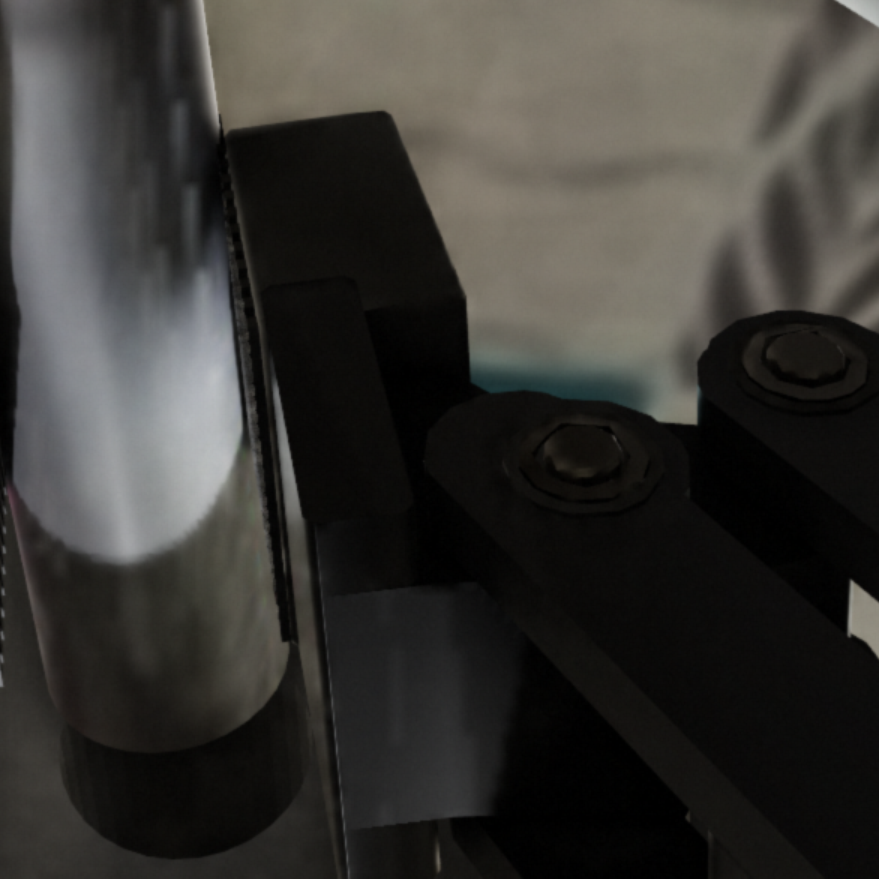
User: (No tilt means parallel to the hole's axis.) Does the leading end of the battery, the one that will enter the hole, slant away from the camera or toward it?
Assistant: toward
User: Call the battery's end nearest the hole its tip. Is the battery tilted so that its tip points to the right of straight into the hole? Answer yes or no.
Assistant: yes
